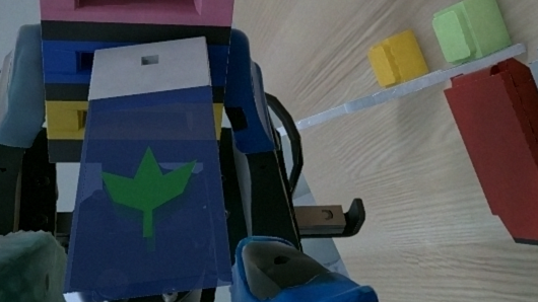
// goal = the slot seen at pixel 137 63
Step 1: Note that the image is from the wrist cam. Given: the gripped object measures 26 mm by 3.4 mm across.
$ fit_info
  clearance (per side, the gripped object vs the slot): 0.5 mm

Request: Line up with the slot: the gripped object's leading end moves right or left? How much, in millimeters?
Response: Left, 4 mm

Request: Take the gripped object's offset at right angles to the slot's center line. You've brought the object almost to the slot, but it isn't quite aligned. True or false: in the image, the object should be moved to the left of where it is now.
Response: True

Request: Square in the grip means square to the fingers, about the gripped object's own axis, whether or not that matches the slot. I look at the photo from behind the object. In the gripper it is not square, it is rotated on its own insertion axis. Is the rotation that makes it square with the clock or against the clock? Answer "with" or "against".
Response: with

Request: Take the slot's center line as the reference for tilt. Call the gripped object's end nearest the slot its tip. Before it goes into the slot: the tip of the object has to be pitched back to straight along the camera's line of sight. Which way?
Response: Away from the lens

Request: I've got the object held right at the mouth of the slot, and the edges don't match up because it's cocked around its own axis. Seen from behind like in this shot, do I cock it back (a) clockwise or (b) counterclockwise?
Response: a

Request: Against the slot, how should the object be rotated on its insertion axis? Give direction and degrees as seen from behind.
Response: Clockwise 11°

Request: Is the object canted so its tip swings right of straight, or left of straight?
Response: Right

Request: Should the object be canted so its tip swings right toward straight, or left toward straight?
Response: Left

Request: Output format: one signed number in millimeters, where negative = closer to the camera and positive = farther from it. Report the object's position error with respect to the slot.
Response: -4

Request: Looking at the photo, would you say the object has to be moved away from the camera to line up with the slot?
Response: Yes

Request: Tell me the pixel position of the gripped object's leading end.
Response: (151, 48)

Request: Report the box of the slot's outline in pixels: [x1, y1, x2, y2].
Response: [79, 52, 194, 74]

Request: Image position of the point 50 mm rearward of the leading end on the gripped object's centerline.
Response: (149, 182)

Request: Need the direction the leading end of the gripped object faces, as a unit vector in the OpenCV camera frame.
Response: [-0.09, -0.62, 0.78]

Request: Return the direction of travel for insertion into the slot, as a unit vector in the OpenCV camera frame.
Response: [-0.14, -0.58, 0.80]

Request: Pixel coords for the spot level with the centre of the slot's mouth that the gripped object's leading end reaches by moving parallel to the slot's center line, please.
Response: (151, 46)
